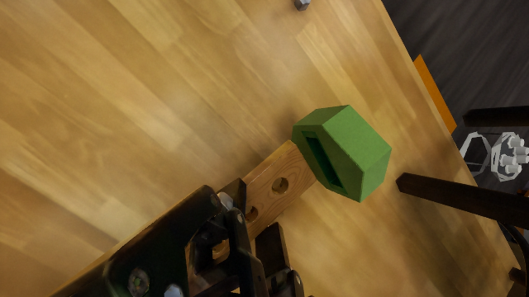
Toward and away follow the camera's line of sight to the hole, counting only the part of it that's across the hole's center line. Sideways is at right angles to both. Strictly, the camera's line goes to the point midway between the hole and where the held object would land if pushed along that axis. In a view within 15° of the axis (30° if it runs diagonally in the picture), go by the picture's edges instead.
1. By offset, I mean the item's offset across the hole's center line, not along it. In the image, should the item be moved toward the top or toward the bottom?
Bottom

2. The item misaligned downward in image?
No

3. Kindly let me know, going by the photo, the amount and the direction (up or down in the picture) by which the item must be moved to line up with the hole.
Down, 11.2 mm

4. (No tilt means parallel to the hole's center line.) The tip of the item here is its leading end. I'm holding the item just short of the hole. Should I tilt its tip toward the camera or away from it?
Away from the camera.

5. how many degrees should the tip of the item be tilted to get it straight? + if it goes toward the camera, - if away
-6°

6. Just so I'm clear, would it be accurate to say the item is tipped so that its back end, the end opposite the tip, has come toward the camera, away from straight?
No

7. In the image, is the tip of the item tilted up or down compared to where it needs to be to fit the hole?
up
